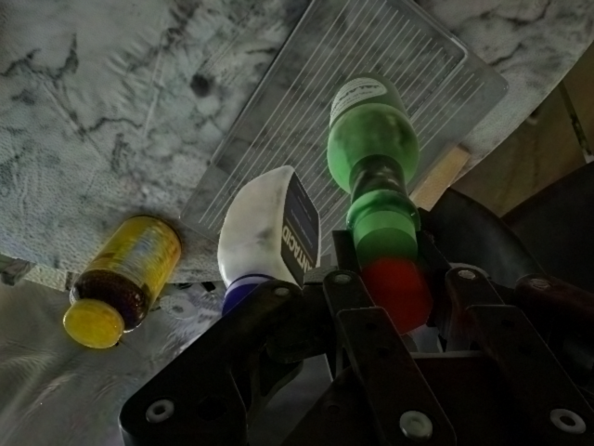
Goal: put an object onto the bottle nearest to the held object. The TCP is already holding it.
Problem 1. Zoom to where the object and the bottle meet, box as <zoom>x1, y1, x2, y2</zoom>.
<zoom>310, 200, 450, 340</zoom>
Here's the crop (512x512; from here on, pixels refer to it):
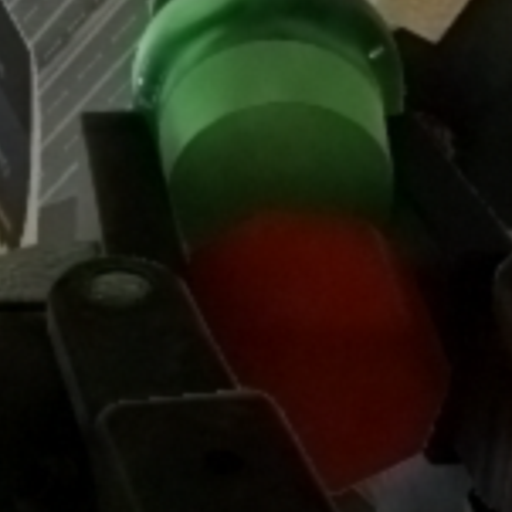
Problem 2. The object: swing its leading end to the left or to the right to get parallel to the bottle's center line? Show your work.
Leading end at [288, 306]
10 mm back along its center line: [310, 385]
If it were straight, that would be at [298, 379]
The difference has a component of 10.6 px to the right
At about 11.4 px/mm, that's 10.6 / 11.4 = 0.9 mm
Its back end leans asin(0.9 / 10) = 5° that way, so its leading end points to the left
Answer: Right
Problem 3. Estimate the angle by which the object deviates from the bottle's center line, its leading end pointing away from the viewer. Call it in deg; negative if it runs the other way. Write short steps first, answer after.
If it were straight, the object would be seen about 41° from end-on
It's seen about 46° from end-on
Its back end leans 46 - 41 = 5° away from the viewer, so its leading end points toward the viewer
Answer: -5
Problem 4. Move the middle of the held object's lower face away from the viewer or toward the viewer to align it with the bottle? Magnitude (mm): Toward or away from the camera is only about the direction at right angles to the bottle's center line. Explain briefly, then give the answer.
Leading end at [288, 306], bottle at [279, 196]
Gap along the axis ≈ 8.1 mm
Pushed straight on, it lands at [281, 253]
Its miss has a component of 57.2 px away from the viewer
Scale that way ≈ 8.12 px/mm
Offset = 57.2 / 8.12 = 7.0 mm
Answer: Toward, 7.0 mm
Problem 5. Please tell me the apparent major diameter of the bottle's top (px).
230 px
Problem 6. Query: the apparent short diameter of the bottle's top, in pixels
182 px
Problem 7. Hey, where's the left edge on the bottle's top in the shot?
[166, 209]
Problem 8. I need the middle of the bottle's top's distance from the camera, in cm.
15.2 cm
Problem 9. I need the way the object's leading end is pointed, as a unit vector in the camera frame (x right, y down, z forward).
[-0.02, -0.59, 0.81]
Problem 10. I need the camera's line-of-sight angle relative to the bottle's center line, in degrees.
36 degrees
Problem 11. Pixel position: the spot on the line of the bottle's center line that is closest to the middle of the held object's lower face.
[287, 247]
